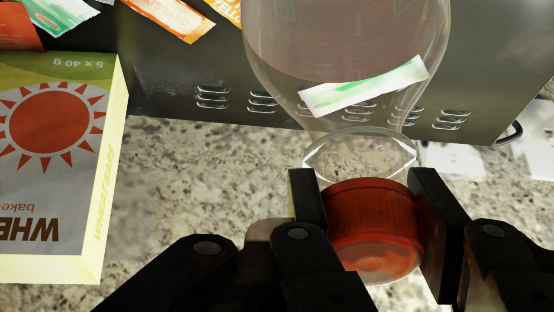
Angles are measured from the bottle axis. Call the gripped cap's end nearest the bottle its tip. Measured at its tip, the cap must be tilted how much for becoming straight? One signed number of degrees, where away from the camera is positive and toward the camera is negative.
-7°
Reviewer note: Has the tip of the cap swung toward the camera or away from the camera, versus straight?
The tip has swung 7° away from the camera.
